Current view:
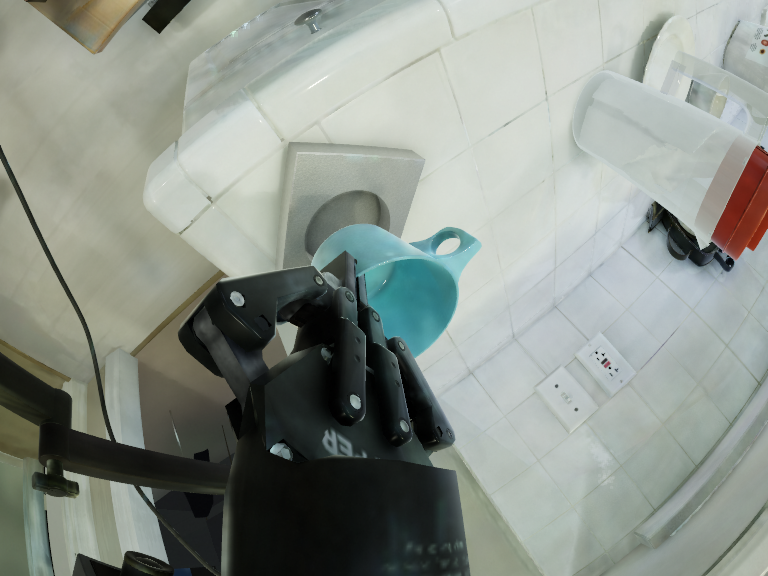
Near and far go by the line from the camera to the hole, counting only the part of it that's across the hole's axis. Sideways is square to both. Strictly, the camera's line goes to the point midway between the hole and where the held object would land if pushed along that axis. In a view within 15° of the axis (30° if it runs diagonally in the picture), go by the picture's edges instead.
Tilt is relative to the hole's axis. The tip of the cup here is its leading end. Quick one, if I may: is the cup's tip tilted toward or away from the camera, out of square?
Away
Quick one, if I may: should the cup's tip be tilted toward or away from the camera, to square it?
Toward
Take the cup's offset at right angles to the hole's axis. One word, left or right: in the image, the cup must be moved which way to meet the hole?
right
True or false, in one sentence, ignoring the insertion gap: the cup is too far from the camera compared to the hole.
False, it is not too far from the camera.
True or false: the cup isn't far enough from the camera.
True
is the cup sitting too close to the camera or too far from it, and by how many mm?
too close to the camera, 6.2 mm
